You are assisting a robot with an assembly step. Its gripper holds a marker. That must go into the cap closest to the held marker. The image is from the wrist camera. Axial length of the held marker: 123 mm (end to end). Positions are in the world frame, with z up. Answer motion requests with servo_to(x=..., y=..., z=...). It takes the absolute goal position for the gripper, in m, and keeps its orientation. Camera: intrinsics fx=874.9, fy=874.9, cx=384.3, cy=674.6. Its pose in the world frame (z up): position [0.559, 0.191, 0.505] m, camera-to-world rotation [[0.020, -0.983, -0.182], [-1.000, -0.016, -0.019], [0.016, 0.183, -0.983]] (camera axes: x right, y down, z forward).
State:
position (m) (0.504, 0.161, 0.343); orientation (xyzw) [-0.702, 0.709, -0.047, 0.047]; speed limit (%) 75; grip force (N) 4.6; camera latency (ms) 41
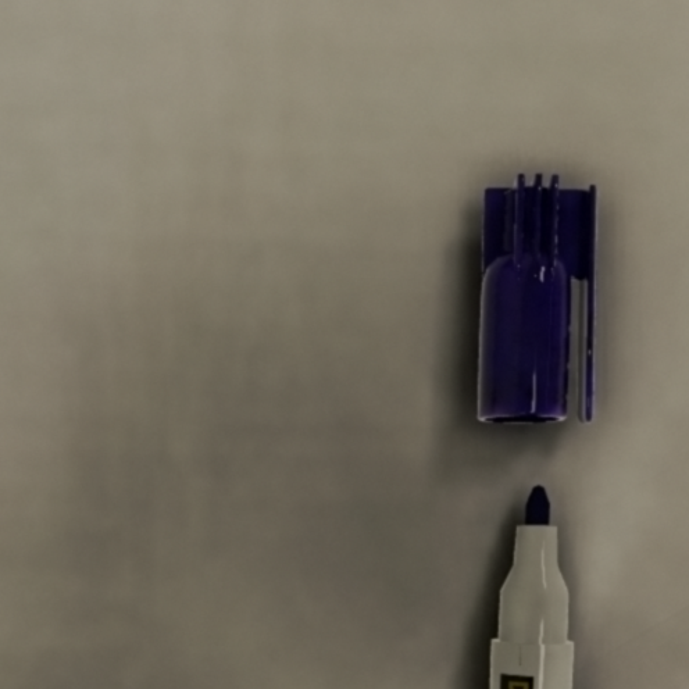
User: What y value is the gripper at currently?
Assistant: 0.161 m
